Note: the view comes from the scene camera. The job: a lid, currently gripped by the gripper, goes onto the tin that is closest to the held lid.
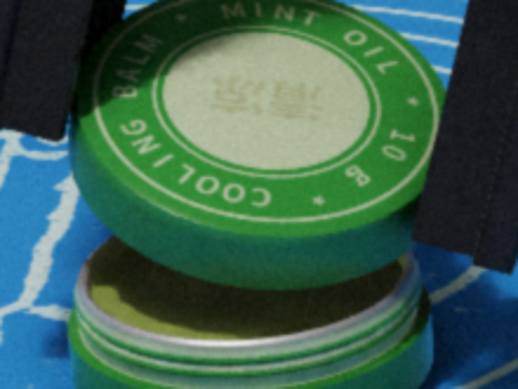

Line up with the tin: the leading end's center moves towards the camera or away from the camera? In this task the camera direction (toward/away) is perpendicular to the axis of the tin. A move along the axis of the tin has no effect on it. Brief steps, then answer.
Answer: Leading end at x=259, y=155, tin at x=245, y=266
Gap along the axis ≈ 11.0 mm
Pushed straight on, it lands at x=265, y=237
Its miss has a component of 27.4 px away from the camera
Scale that way ≈ 3.48 px/mm
Offset = 27.4 / 3.48 = 7.9 mm
Answer: towards
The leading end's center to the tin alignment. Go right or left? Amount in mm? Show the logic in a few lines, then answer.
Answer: Leading end at x=259, y=155, tin at x=245, y=266
Gap along the axis ≈ 11.0 mm
Pushed straight on, it lands at x=265, y=237
Its miss has a component of 21.4 px right
Scale that way ≈ 8.25 px/mm
Offset = 21.4 / 8.25 = 2.6 mm
Answer: left, 2.6 mm
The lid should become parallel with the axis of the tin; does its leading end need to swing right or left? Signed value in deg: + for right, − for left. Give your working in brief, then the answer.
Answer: Leading end at x=259, y=155
10 mm back along its center line: x=267, y=93
If it were straight, that would be at x=254, y=78
The difference has a component of 11.9 px right
At about 8.41 px/mm, that's 11.9 / 8.41 = 1.4 mm
Its top leans asin(1.4 / 10) = 8° that way, so its leading end points left
Answer: +8
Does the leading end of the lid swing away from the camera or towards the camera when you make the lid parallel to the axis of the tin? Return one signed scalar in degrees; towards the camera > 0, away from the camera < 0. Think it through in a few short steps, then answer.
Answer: If it were straight, the lid would be seen about 67° from end-on
It's seen about 48° from end-on
Its top leans 67 - 48 = 19° towards the camera, so its leading end points away from the camera
Answer: +19
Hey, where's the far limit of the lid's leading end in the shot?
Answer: x=259, y=31
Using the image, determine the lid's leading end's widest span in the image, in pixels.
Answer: 383 px
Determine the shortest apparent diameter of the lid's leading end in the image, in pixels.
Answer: 256 px
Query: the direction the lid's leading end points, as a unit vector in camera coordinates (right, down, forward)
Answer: [-0.12, 0.71, 0.69]
